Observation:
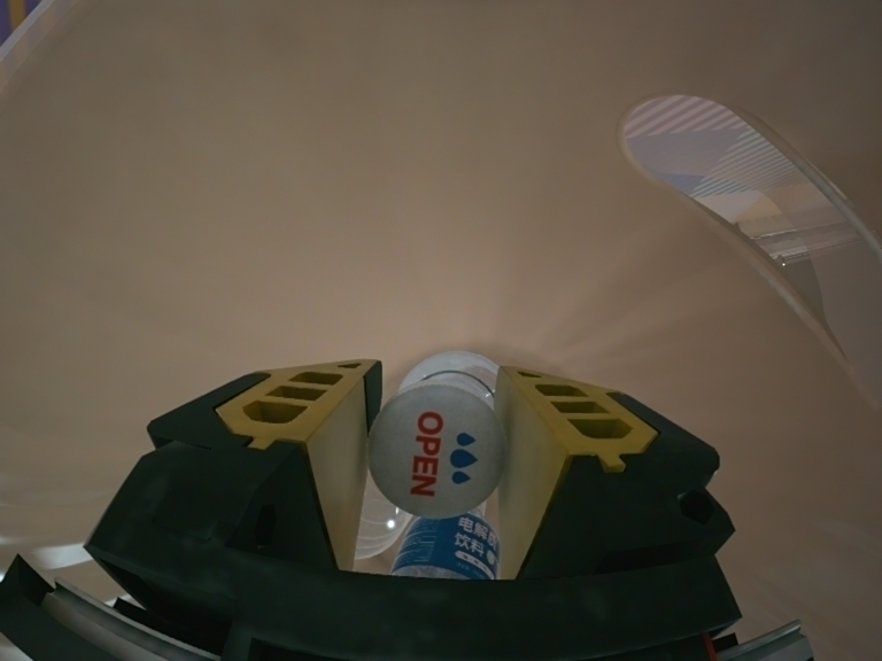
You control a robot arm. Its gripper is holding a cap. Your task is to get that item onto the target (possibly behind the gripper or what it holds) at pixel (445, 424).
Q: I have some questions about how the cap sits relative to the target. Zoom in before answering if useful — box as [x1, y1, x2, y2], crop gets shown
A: [340, 330, 550, 540]
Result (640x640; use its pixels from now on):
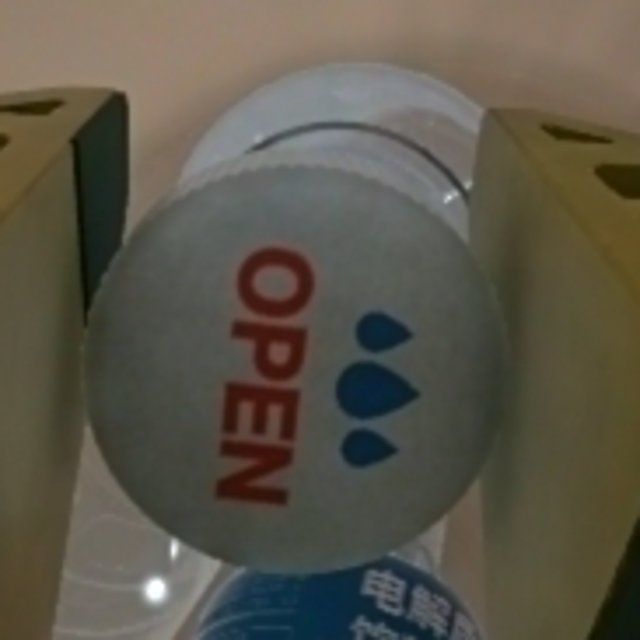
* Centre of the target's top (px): (320, 287)
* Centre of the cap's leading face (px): (293, 340)
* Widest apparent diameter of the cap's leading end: 387 px
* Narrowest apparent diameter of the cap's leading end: 369 px
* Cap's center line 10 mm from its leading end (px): (295, 368)
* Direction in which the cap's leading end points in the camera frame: [-0.03, 0.04, 1.00]
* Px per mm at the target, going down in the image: 9.9
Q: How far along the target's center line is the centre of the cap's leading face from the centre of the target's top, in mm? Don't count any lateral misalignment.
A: Hard to tell when looking along the axis: roughly 10 to 24 mm. A look from the side would settle it.
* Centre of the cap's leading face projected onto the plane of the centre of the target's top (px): (315, 321)
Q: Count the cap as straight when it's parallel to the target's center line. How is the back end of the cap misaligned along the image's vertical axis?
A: Tilted down
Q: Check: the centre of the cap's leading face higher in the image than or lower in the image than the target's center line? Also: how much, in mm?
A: 4 mm lower
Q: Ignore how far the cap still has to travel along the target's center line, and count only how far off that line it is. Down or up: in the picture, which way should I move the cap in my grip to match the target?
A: up
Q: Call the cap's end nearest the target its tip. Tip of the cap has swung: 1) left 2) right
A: 1
